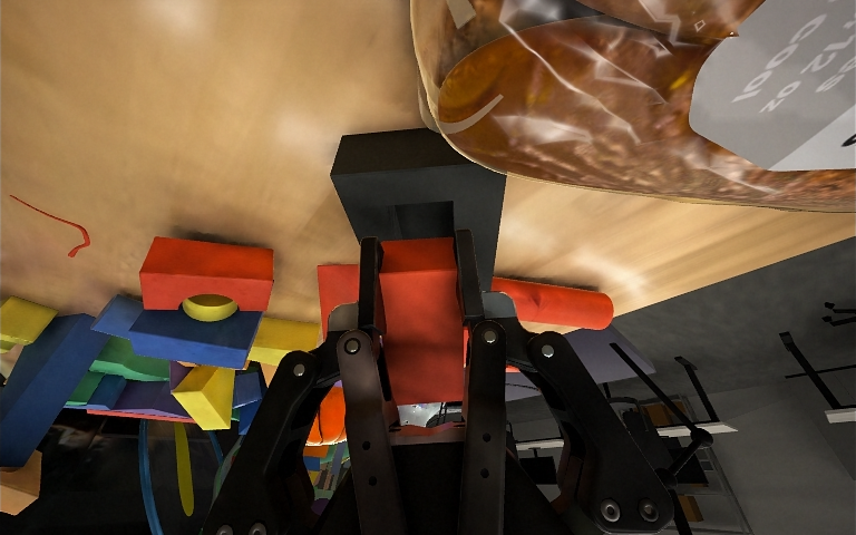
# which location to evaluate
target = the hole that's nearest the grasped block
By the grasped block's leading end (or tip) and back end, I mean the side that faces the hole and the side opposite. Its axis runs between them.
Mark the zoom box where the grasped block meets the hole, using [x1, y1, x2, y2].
[310, 130, 550, 370]
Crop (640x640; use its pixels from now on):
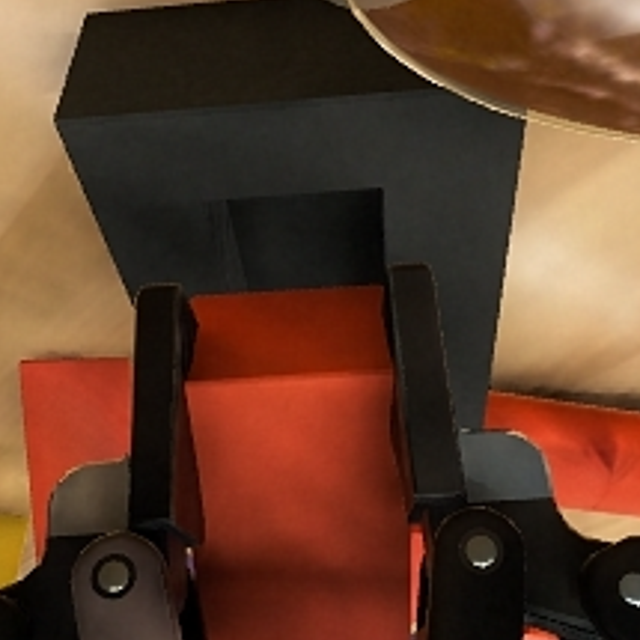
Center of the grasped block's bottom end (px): (298, 455)
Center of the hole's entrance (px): (310, 314)
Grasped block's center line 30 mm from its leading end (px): (302, 545)
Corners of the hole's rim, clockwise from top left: (200, 201), (383, 187), (390, 397), (257, 404)
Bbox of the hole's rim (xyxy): [200, 187, 390, 404]
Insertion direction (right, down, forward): [0.00, -0.81, 0.59]

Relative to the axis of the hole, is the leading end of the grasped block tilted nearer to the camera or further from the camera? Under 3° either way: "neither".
Further

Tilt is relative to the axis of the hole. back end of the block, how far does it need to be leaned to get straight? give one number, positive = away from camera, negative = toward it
+28°

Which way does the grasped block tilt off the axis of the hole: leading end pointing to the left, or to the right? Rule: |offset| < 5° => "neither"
neither

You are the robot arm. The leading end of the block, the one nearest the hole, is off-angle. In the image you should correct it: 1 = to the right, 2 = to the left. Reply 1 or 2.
1

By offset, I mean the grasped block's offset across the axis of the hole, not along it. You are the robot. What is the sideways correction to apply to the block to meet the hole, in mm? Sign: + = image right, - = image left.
+2 mm

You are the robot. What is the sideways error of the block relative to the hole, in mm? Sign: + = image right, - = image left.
-2 mm

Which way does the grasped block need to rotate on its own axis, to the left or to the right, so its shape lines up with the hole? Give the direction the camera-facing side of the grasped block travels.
Left
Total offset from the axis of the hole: 2 mm
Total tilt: 28°
